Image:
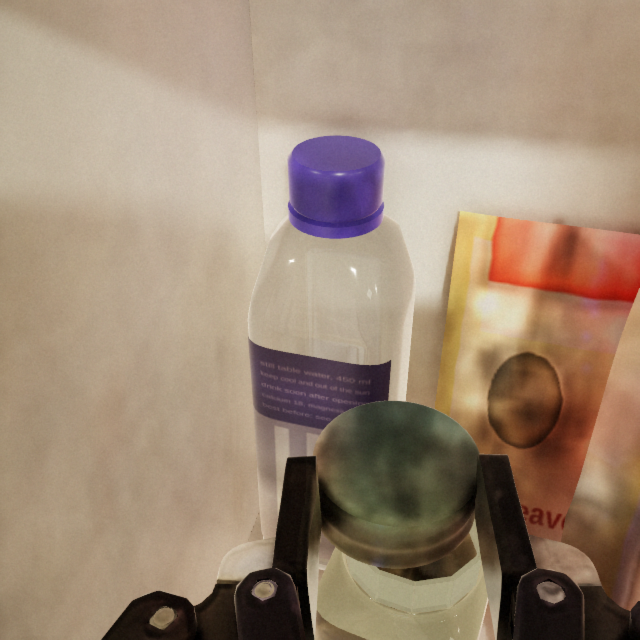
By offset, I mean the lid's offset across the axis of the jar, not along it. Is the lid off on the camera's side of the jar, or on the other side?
the other side
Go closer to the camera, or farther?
Closer.
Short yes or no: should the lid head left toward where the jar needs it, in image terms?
No
